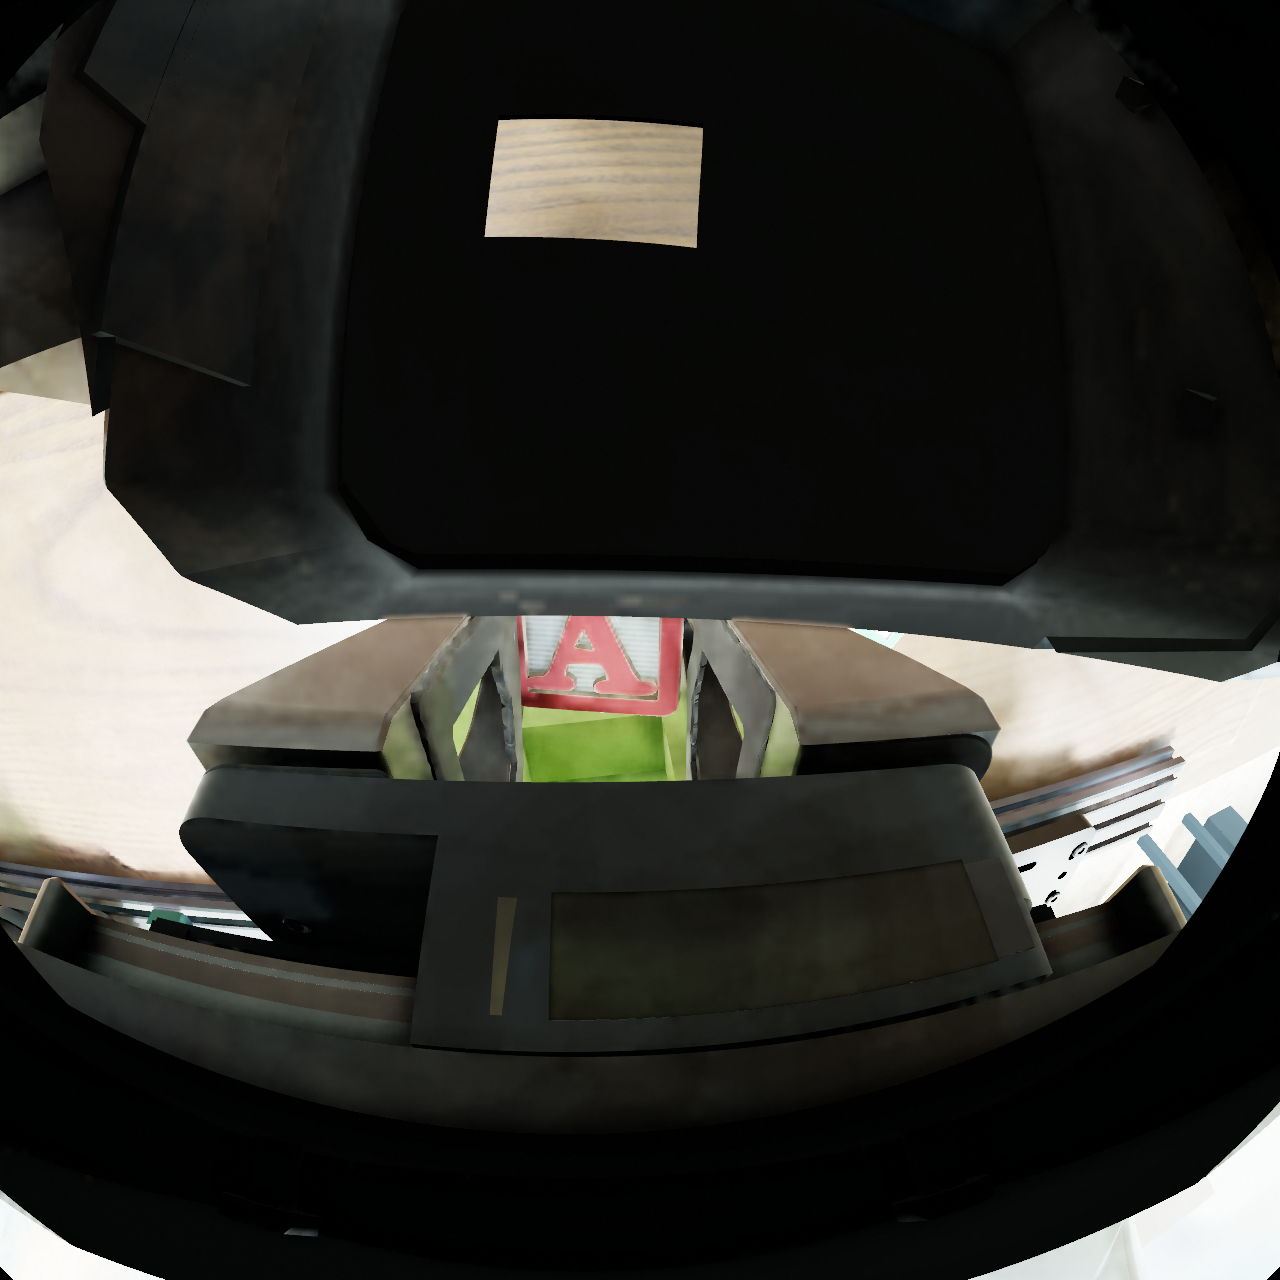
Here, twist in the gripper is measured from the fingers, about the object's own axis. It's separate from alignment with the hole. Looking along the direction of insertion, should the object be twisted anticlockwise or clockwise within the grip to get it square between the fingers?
anticlockwise
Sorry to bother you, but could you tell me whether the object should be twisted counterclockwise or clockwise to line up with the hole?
Counterclockwise
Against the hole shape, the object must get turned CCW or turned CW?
CCW
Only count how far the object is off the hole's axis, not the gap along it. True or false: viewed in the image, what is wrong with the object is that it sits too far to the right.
True
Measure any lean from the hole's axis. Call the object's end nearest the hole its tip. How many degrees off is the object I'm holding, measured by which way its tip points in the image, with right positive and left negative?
-5°
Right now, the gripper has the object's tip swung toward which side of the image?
Left
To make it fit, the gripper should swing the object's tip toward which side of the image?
Right
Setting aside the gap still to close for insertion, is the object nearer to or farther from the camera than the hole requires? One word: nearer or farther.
farther
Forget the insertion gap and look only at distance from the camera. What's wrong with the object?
Too far from the camera.
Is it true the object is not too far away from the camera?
No
